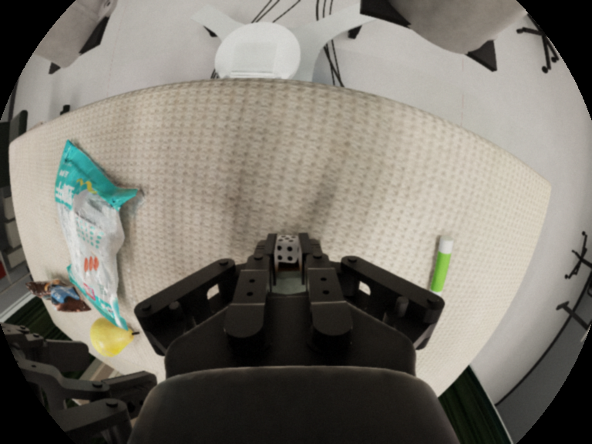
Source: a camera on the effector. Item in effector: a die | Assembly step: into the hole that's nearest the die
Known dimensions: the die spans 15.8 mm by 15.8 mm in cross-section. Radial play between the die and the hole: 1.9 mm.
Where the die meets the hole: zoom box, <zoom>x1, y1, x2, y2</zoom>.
<zoom>240, 200, 340, 300</zoom>
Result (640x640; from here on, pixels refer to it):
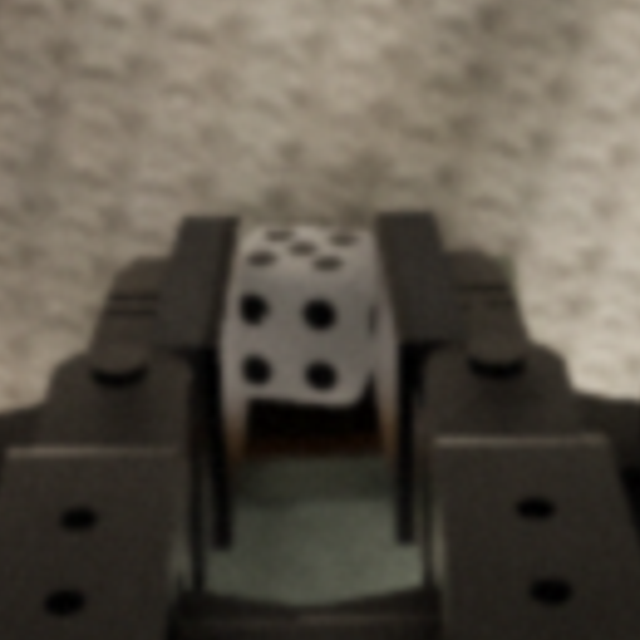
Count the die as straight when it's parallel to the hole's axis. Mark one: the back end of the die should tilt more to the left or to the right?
left
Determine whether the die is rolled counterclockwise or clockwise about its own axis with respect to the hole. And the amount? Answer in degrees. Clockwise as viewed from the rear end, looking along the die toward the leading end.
clockwise, 10 degrees
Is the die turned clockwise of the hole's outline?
Yes.
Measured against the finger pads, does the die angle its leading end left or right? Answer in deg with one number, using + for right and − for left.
0
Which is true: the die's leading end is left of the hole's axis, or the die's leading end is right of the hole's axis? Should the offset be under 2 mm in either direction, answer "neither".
neither
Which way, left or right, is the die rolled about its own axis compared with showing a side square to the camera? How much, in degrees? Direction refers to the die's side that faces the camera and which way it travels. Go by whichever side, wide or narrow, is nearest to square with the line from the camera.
left, 15 degrees
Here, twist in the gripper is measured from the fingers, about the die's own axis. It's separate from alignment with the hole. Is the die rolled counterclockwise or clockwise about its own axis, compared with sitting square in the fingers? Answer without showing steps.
clockwise
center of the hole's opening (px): x=306, y=408
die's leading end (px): x=306, y=375
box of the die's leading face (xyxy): [223, 341, 385, 413]
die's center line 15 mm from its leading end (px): x=303, y=255
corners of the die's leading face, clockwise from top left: x=260, y=341, x=385, y=352, x=358, y=413, x=223, y=399
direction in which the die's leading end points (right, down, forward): [0.01, 0.95, 0.30]
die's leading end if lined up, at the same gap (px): x=302, y=377
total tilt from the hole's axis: 4 degrees
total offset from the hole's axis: 0.6 mm
